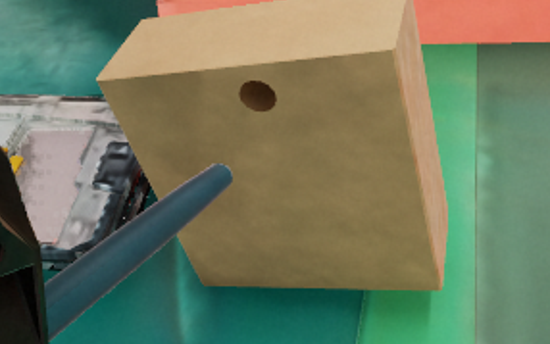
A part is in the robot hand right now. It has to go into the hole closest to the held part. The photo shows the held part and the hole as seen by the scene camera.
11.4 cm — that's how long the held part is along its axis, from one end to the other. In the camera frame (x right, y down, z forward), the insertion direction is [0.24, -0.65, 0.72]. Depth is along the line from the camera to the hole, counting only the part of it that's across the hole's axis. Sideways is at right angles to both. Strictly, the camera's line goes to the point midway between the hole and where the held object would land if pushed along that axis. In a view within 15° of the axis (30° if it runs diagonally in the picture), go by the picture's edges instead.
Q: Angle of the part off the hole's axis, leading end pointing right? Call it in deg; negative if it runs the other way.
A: 18
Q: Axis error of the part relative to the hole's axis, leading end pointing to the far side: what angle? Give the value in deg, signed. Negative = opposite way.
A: 8
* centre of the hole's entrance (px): [257, 96]
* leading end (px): [224, 173]
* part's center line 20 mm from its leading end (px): [160, 222]
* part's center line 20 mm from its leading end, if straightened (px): [188, 251]
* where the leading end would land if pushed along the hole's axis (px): [258, 97]
